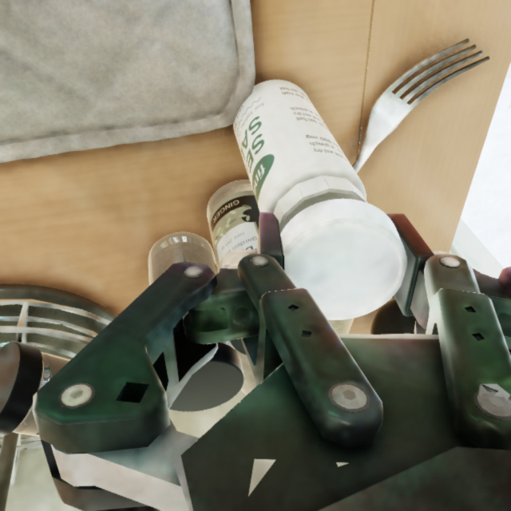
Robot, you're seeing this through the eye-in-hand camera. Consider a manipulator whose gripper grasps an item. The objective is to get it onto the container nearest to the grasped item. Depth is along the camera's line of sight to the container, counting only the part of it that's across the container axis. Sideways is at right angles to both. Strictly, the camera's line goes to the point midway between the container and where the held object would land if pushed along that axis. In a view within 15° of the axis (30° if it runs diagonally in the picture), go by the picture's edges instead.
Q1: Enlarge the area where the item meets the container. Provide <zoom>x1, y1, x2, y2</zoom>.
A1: <zoom>230, 150, 430, 350</zoom>
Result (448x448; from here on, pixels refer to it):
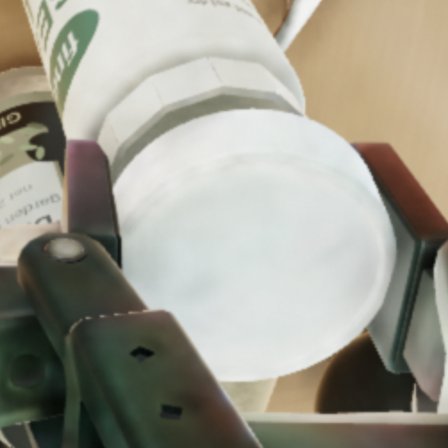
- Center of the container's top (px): x=210, y=178
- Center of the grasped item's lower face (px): x=238, y=228
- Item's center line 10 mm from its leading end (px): x=248, y=268
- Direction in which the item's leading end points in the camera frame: [0.01, -0.58, 0.81]
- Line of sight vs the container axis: 44°
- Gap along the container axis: 13.1 mm
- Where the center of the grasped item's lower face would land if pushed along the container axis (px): x=212, y=174
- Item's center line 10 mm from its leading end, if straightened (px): x=261, y=274
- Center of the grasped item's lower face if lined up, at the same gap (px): x=237, y=232
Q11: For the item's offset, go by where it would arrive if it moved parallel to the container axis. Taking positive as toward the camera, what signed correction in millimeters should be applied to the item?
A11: -0.7 mm
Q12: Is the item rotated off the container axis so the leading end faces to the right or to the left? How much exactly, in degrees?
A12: Right, 7°
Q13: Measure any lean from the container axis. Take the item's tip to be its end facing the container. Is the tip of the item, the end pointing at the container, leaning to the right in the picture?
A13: Yes
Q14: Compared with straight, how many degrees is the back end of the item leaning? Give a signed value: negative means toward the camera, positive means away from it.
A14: -12°
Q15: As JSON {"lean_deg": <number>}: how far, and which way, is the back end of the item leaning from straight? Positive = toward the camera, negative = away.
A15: {"lean_deg": 12}
